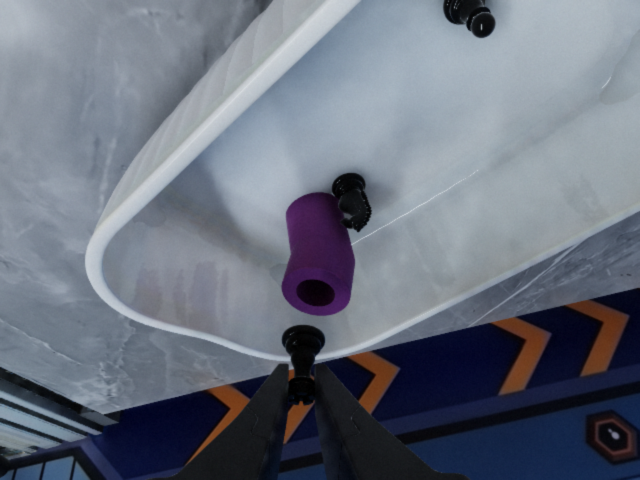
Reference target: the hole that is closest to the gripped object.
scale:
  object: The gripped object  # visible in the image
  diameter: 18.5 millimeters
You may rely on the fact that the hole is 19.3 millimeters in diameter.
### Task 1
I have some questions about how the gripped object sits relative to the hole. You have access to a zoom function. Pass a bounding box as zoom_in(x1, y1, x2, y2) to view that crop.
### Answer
zoom_in(240, 250, 450, 460)
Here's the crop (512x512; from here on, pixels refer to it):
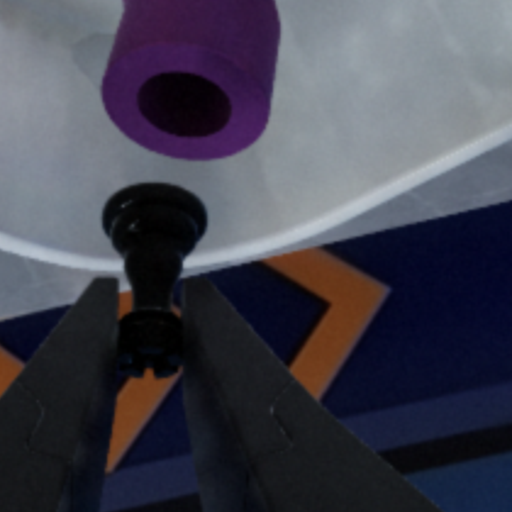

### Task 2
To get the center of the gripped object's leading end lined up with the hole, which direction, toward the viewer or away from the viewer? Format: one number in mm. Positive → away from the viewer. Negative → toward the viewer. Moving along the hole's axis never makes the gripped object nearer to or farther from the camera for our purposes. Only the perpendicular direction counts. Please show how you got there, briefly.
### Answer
Leading end at [155, 210], hole at [184, 105]
Gap along the axis ≈ 31.5 mm
Pushed straight in, it lands at [184, 81]
Its miss has a component of 23.7 px toward the viewer
Scale that way ≈ 3.39 px/mm
Offset = 23.7 / 3.39 = 7.0 mm
So: 7.0

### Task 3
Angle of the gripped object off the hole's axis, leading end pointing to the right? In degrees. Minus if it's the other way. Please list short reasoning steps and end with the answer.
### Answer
Leading end at [155, 210]
20 mm back along its center line: [151, 315]
If it were straight, that would be at [132, 311]
The difference has a component of 19.4 px to the right
At about 6.21 px/mm, that's 19.4 / 6.21 = 3.1 mm
Its rear end leans asin(3.1 / 20) = 9° that way, so its leading end points to the left
So: -9
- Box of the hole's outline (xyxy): [137, 71, 231, 137]
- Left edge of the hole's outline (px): [137, 95]
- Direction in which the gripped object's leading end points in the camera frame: [0.00, -0.68, 0.73]
